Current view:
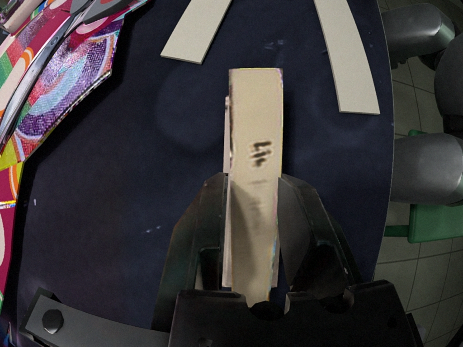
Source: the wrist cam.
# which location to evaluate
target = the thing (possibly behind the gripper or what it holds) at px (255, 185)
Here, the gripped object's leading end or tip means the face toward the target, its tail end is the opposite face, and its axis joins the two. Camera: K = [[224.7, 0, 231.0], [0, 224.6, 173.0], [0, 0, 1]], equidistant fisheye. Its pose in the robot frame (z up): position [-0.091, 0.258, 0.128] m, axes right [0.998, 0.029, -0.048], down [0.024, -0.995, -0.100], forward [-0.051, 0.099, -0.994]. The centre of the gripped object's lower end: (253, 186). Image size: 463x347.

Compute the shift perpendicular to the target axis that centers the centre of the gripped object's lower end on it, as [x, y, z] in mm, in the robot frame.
[1.5, 1.2, 0.0]

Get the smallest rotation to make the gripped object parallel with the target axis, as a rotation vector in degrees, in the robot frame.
[1, -3, 0]

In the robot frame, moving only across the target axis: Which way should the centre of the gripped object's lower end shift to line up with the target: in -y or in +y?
+y

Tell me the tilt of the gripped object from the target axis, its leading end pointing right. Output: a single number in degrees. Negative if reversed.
-3

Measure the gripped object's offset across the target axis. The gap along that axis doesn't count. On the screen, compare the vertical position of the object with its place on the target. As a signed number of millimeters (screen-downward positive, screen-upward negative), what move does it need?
-1.2 mm

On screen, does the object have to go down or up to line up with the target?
Up

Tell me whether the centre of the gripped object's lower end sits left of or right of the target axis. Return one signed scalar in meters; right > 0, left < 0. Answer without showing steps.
-0.0015

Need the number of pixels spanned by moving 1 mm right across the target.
1.9

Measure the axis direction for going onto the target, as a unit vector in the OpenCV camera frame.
[0.05, 0.10, 0.99]

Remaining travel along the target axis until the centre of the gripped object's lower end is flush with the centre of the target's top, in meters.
Unclear from nearly end-on: about 0.0080 to 0.0210 m. A look from the side would settle it.

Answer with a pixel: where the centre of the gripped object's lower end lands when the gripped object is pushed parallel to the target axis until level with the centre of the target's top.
(252, 187)
